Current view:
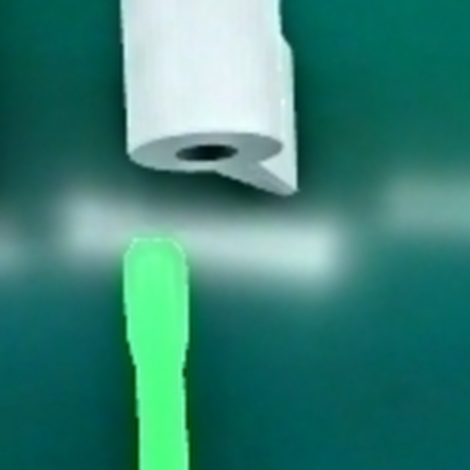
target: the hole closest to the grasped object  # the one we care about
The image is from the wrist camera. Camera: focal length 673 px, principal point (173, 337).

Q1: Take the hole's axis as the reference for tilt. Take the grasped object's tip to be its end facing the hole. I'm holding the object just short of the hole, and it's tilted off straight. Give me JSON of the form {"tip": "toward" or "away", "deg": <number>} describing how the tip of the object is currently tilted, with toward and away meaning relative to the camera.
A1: {"tip": "toward", "deg": 7.9}
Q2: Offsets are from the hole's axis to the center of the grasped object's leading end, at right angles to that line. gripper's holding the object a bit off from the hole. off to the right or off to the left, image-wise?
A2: to the left
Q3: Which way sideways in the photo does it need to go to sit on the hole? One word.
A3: right
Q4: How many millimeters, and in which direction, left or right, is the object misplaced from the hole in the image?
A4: 8.0 mm, left
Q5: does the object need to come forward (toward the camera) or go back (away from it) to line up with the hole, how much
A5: back, 5.6 mm
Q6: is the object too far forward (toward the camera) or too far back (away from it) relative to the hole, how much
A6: too far forward, 5.6 mm
